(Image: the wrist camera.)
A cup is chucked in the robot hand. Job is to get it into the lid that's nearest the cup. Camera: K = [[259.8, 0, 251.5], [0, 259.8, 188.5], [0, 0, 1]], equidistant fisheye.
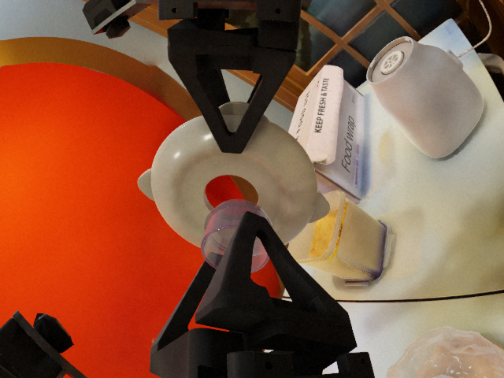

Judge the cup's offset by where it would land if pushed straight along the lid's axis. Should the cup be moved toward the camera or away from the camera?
away from the camera

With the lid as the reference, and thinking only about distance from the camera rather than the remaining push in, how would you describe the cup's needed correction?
Further from the camera

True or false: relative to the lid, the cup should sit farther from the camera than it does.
True

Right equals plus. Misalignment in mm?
9.8 mm
